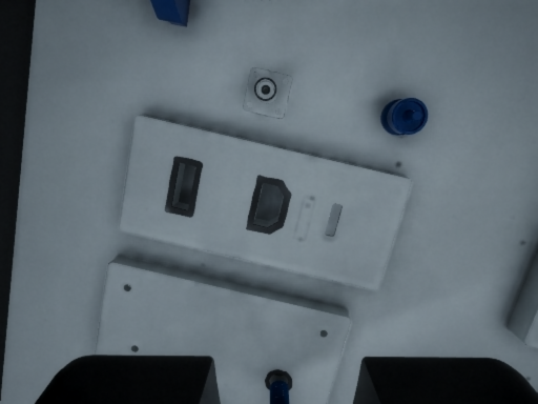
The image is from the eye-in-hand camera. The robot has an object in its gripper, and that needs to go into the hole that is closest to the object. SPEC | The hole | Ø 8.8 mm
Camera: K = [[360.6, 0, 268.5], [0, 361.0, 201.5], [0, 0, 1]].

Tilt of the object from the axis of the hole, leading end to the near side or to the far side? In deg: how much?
far side, 1 degree
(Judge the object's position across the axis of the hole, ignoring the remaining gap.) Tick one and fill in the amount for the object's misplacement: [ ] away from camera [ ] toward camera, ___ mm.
Toward camera, 2.0 mm
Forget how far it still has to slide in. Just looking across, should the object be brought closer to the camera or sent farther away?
farther away
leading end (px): (279, 387)
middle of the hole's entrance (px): (278, 381)
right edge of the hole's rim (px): (288, 382)
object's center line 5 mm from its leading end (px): (279, 395)
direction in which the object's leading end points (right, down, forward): [0.02, -0.18, 0.98]
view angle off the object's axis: 37 degrees
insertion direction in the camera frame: [0.04, -0.19, 0.98]
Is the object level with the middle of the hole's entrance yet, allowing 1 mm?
no
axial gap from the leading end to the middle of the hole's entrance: 0.0063 m
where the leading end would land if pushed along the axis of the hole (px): (279, 378)
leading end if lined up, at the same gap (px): (278, 391)
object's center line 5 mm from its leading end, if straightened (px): (278, 395)
